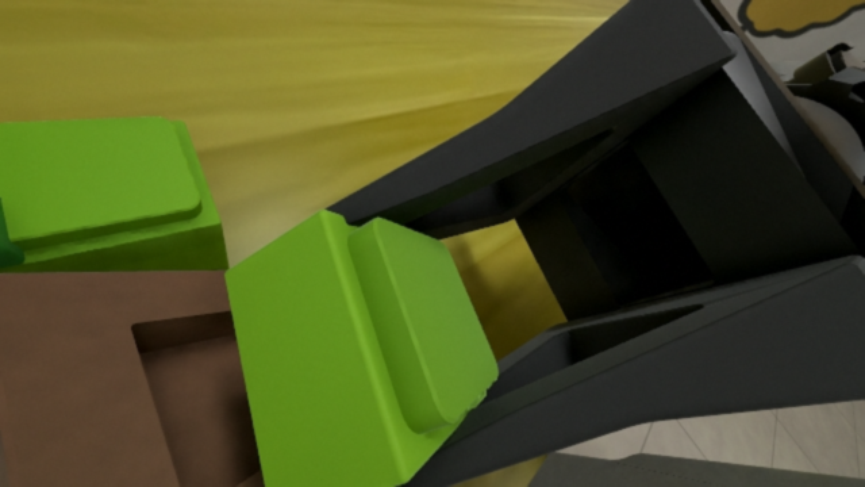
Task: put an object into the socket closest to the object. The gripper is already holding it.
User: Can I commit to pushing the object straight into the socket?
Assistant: No. Tilt the object's back end 9.2° up in the image, pivoting on its leading end. Twist it 4.5° counterclockwise, as seen from its back end. Move the object 6.2 mm up in the image and 4.7 mm away from the camera. Then guide it straight in.

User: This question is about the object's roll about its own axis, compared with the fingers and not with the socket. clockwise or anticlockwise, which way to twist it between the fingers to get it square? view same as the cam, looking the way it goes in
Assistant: anticlockwise

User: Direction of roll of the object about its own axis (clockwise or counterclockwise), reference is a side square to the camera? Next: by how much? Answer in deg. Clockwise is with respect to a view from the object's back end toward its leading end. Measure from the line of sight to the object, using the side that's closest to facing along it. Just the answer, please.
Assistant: clockwise, 6.9°
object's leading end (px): [328, 360]
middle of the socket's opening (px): [248, 380]
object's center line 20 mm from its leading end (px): [425, 316]
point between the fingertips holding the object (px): [343, 354]
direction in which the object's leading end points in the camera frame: [-0.84, 0.45, 0.30]
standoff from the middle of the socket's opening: 23.1 mm
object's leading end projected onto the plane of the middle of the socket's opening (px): [247, 419]
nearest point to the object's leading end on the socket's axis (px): [323, 321]
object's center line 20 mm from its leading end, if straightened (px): [415, 297]
